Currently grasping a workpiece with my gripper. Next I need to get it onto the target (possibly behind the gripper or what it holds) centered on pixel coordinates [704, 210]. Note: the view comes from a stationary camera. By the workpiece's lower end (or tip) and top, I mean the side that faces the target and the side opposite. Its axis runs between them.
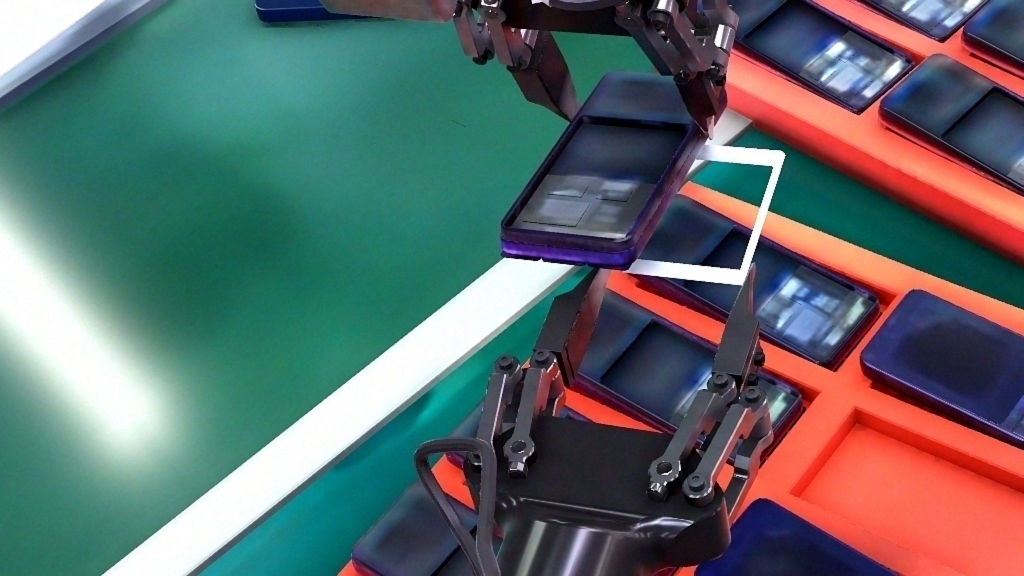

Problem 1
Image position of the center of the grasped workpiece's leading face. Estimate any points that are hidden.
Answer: (619,176)
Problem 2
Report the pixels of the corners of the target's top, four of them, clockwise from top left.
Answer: (668,141), (787,151), (743,285), (618,272)
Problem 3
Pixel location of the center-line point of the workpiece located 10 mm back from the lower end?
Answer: (617,154)
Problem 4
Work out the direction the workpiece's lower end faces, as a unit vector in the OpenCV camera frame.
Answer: [0.13, 0.82, 0.55]
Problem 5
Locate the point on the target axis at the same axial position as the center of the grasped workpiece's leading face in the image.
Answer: (699,182)
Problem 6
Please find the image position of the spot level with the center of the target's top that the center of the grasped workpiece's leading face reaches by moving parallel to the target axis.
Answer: (625,204)
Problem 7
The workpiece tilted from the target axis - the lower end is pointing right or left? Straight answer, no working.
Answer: Left
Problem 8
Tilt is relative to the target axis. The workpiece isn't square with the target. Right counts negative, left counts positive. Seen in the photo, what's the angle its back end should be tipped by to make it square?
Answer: 5°
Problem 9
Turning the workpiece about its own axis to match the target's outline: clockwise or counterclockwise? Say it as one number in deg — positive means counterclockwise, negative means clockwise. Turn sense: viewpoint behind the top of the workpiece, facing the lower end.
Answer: 1
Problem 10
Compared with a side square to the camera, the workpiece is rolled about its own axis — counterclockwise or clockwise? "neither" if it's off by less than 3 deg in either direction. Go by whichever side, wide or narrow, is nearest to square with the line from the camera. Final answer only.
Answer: Clockwise
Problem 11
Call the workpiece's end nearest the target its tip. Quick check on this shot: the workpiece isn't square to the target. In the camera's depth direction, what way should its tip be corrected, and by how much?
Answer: Away from the camera, 12°
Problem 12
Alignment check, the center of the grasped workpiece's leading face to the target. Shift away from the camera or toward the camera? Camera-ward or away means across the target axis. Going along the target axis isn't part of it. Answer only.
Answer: Toward
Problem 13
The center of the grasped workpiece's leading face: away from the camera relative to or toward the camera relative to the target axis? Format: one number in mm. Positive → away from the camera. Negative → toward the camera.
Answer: 12.1
